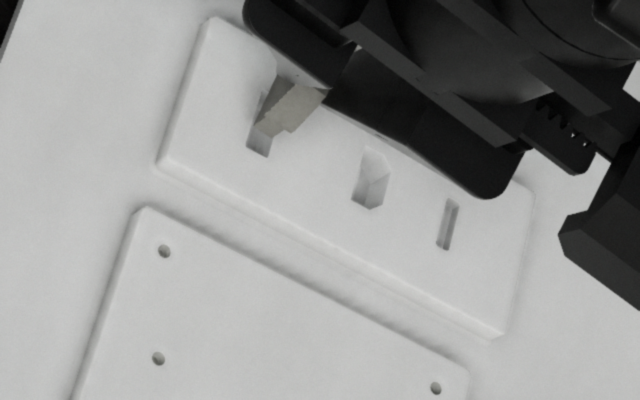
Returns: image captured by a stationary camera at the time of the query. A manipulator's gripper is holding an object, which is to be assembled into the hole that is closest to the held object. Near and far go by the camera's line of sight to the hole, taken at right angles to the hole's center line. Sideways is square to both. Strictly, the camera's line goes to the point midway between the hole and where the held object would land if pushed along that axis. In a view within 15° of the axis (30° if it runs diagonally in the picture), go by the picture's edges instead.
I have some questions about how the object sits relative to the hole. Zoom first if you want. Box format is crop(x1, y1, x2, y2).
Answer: crop(190, 30, 370, 210)
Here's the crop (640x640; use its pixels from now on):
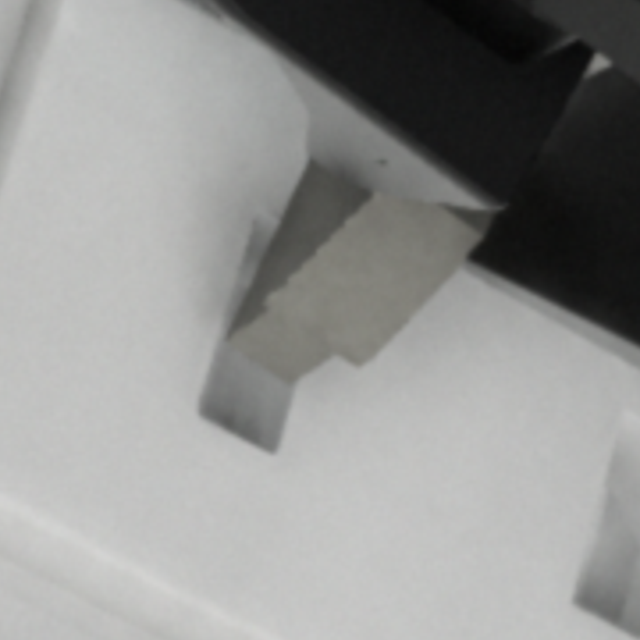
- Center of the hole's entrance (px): (267, 332)
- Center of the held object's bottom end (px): (298, 274)
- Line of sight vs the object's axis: 37°
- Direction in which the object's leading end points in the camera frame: [-0.51, 0.31, 0.81]
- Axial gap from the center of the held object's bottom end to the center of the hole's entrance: 4.4 mm
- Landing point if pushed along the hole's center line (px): (271, 293)
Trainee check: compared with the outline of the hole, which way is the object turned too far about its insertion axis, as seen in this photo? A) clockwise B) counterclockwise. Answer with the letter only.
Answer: A
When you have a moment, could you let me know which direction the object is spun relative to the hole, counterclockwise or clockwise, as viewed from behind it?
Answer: Clockwise
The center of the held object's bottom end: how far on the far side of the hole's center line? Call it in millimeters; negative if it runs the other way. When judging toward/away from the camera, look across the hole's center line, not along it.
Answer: 2.5
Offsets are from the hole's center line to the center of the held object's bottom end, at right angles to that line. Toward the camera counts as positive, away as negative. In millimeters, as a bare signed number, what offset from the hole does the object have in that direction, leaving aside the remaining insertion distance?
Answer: -2.5
